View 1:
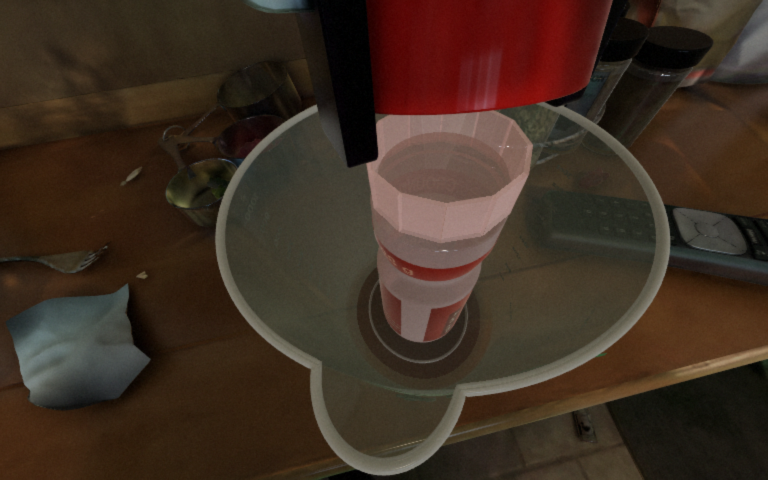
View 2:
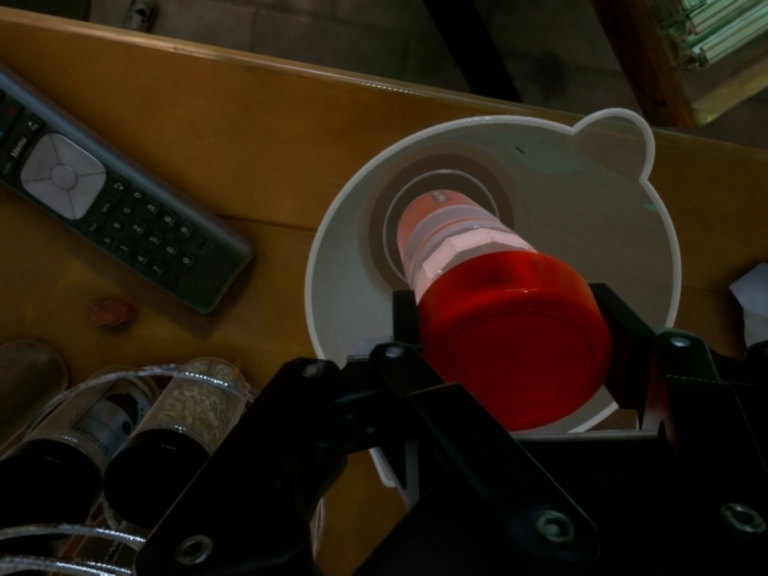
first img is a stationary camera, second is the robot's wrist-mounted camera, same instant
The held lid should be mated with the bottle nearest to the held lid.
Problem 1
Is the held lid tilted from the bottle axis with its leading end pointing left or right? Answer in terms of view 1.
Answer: right

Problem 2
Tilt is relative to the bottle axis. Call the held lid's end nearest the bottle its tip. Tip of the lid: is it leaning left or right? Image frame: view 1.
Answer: Right.

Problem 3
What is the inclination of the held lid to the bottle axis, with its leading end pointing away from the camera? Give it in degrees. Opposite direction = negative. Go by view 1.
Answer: -18

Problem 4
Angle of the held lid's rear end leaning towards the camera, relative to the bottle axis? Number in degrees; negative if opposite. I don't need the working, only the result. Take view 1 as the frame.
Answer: -18
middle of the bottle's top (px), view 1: [445, 143]
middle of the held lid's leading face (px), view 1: [454, 88]
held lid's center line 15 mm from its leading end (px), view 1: [457, 7]
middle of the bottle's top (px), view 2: [491, 308]
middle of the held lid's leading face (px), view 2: [502, 325]
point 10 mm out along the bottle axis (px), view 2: [498, 319]
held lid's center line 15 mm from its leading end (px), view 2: [510, 359]
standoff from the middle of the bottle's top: 15.8 mm
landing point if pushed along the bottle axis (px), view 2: [490, 308]
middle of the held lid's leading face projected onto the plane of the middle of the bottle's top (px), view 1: [446, 143]
